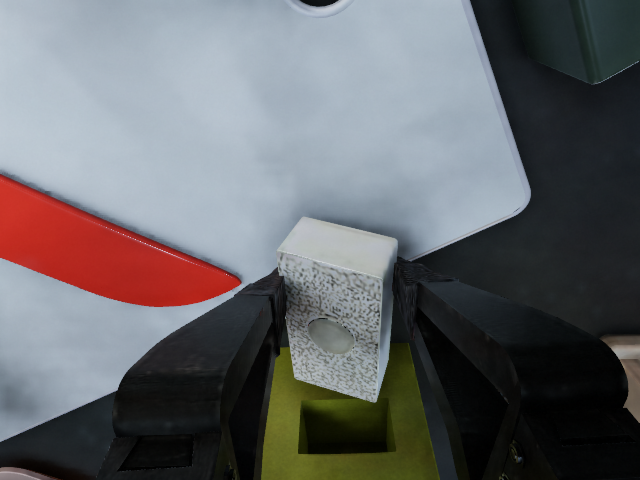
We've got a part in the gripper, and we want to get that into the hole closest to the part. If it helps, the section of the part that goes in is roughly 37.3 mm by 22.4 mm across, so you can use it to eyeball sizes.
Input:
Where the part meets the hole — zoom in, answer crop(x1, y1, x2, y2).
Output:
crop(180, 150, 510, 480)
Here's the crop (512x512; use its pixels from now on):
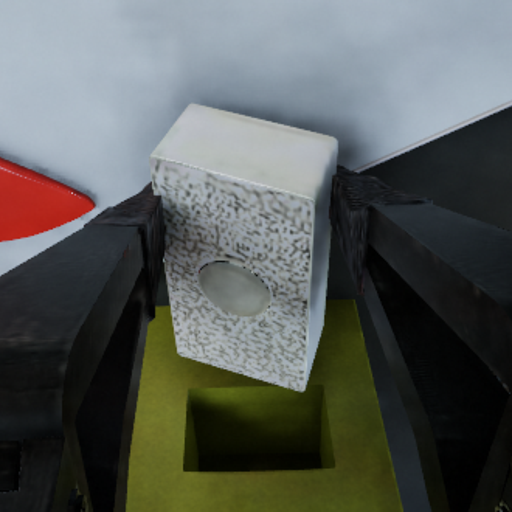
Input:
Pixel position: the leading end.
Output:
(251, 340)
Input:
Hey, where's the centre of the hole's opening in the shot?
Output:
(256, 426)
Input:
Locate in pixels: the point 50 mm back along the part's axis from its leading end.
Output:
(244, 210)
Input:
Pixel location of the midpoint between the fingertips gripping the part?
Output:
(244, 184)
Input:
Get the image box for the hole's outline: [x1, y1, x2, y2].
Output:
[182, 384, 336, 473]
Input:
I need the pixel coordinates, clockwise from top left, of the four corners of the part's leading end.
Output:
(206, 296), (323, 326), (304, 394), (177, 355)
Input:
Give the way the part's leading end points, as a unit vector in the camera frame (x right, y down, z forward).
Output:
[0.07, 0.81, 0.58]
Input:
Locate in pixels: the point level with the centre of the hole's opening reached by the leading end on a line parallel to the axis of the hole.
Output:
(252, 363)
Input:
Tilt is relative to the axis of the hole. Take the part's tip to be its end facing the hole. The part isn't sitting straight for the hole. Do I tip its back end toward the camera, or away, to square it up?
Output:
Away
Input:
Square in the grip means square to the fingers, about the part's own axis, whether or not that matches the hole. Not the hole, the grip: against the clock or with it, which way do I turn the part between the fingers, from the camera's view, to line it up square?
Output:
against
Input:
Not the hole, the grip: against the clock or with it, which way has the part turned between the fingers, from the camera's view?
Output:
with
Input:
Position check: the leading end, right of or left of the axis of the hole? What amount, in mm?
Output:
Left, 0.1 mm
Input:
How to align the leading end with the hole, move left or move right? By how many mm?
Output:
Right, 0.1 mm
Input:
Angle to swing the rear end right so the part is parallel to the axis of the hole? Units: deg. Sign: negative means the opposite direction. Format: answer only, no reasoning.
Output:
0
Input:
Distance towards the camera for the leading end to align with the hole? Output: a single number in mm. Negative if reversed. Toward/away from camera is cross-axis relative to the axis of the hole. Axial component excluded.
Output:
19.5
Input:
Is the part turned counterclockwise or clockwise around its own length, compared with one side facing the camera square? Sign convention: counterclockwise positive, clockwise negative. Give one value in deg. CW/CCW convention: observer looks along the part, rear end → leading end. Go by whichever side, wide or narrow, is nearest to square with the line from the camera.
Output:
-21
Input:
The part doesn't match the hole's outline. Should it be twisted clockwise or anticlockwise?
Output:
anticlockwise
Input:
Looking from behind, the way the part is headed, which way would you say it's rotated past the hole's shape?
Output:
Clockwise.
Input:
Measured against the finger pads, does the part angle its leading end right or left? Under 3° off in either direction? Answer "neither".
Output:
neither
